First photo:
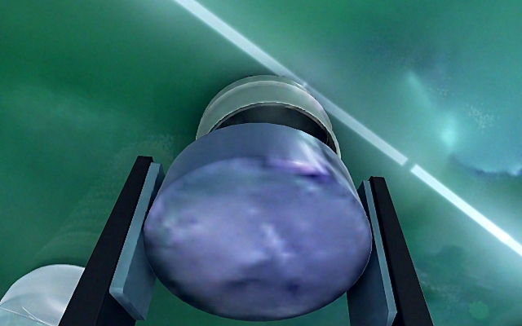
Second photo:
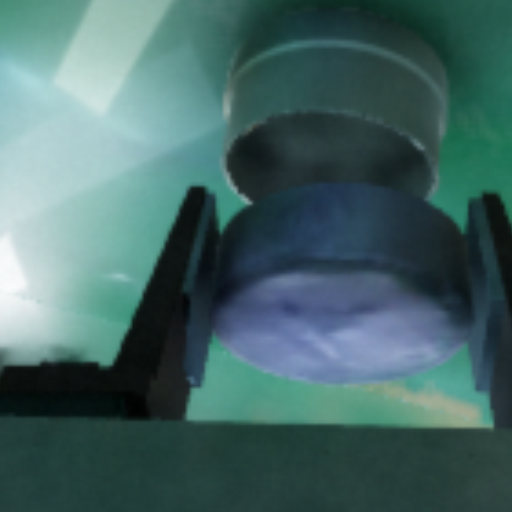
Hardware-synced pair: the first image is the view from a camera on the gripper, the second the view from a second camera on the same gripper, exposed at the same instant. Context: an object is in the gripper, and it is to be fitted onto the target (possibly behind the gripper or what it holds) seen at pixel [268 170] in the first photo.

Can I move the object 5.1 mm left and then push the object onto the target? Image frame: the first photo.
Not yet. That move goes the wrong way. Tilt the object's back end 4° right and 4° towards the camera, pivoting on its leading end. Shift the object 5.1 mm right. Then guide it straight on.
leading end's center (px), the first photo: (258, 209)
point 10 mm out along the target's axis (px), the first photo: (270, 183)
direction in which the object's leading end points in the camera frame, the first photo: [0.01, -0.54, 0.84]
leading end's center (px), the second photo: (342, 259)
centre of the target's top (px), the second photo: (329, 175)
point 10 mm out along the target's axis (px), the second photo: (327, 207)
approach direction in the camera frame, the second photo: [0.07, -0.86, 0.51]
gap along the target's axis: 25.4 mm
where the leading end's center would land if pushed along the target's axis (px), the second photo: (348, 174)
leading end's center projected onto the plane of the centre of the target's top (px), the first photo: (255, 171)
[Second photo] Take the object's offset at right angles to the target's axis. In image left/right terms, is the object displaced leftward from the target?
No
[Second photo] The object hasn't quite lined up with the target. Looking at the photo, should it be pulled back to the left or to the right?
It should be pulled back to the left.
